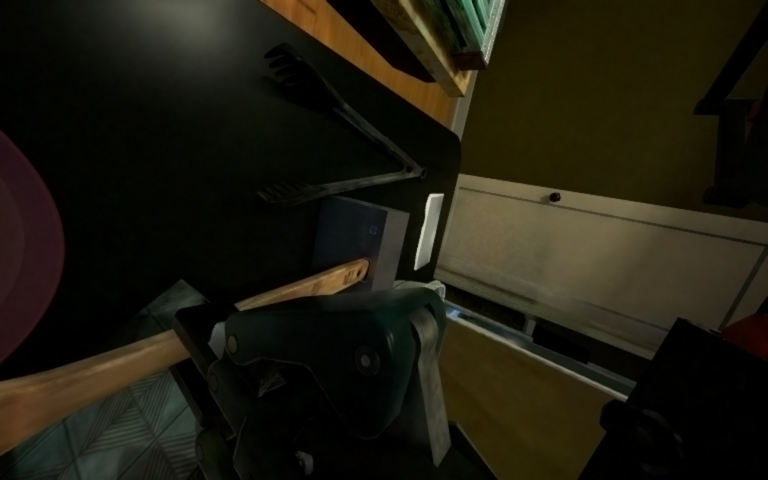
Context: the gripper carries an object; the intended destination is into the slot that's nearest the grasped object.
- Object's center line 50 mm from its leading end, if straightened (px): (329, 275)
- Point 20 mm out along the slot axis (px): (352, 273)
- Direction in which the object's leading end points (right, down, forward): [0.36, -0.09, 0.93]
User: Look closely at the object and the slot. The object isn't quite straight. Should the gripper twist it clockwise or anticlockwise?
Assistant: anticlockwise
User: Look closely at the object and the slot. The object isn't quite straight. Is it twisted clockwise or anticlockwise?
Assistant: clockwise
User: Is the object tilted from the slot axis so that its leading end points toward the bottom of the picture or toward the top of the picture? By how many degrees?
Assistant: Up, 5°
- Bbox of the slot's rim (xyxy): [359, 258, 370, 282]
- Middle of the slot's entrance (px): (365, 270)
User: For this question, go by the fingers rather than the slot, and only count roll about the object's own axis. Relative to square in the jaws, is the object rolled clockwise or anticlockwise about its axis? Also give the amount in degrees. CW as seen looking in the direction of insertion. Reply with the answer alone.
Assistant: 0°
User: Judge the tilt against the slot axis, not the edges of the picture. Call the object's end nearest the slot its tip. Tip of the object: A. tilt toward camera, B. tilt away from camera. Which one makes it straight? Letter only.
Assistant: A
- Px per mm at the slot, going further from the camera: 0.8
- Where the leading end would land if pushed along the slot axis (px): (365, 267)
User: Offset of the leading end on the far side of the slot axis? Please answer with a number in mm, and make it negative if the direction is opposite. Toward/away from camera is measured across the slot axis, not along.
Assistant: -1.2
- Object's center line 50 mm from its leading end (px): (339, 278)
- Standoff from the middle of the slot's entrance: 1.1 mm
